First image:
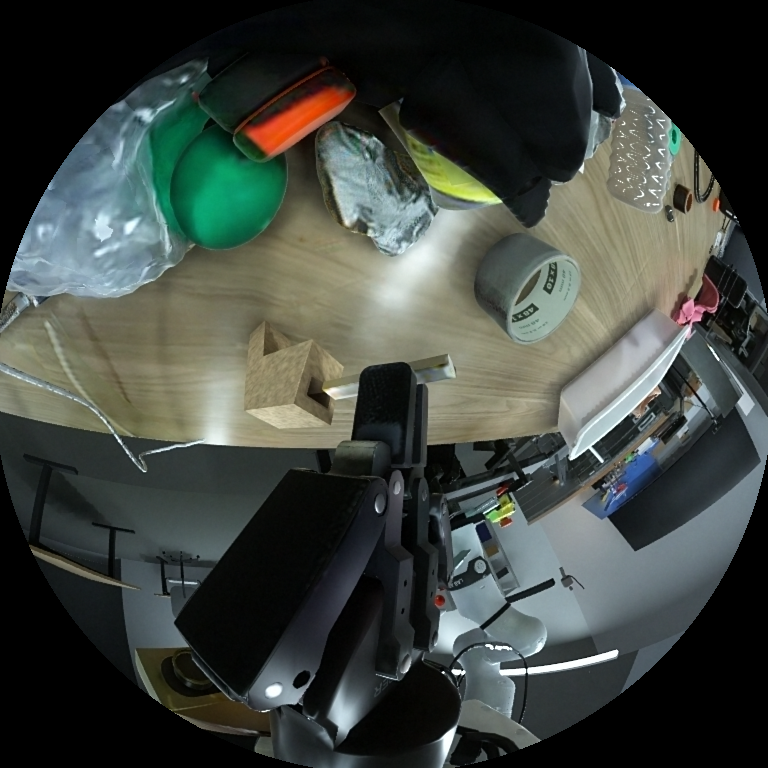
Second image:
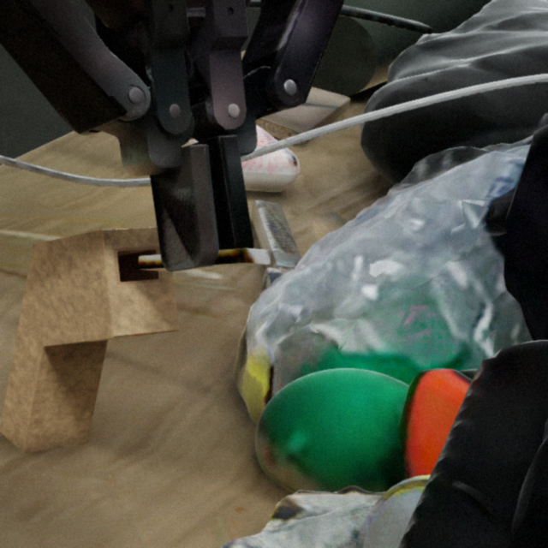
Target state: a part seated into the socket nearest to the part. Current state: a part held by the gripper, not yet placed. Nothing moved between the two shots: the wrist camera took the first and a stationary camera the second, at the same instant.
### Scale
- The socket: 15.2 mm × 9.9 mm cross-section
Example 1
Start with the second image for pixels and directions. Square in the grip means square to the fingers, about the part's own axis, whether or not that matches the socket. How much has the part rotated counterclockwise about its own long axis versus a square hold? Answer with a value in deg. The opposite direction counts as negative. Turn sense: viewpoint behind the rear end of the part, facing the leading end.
-10

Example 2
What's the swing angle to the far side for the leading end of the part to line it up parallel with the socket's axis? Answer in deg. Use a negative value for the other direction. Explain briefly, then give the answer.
Leading end at (149, 263)
50 mm back along its center line: (245, 257)
If it were straight, that would be at (247, 246)
The difference has a component of 3.7 px to the near side
At about 2.62 px/mm, that's 3.7 / 2.62 = 1.4 mm
Its rear end leans asin(1.4 / 50) = 2° that way, so its leading end points to the far side
=> -2

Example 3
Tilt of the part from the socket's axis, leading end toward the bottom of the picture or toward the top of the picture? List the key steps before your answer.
Leading end at (149, 263)
50 mm back along its center line: (245, 257)
If it were straight, that would be at (247, 246)
The difference has a component of 10.6 px toward the bottom of the picture
At about 3.38 px/mm, that's 10.6 / 3.38 = 3.1 mm
Its rear end leans asin(3.1 / 50) = 4° that way, so its leading end points toward the top of the picture
=> up

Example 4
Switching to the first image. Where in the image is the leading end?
(328, 391)

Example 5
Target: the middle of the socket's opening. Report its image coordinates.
(319, 392)

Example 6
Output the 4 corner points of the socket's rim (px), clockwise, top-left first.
(311, 376), (331, 390), (327, 408), (306, 395)

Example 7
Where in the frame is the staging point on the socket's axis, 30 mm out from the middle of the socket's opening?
(373, 384)

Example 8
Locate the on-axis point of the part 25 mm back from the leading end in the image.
(376, 381)

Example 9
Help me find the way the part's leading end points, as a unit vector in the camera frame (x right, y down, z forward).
[-0.88, 0.18, 0.43]

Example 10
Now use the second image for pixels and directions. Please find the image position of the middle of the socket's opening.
(138, 265)

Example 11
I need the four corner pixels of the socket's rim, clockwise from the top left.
(117, 251), (155, 248), (159, 279), (120, 282)

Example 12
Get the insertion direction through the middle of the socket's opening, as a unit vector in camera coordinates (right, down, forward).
[-0.63, 0.10, 0.77]

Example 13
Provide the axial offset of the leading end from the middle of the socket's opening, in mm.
5.7 mm

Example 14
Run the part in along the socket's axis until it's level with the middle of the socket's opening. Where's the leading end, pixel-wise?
(138, 265)

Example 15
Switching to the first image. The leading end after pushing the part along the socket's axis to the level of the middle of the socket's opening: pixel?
(319, 392)
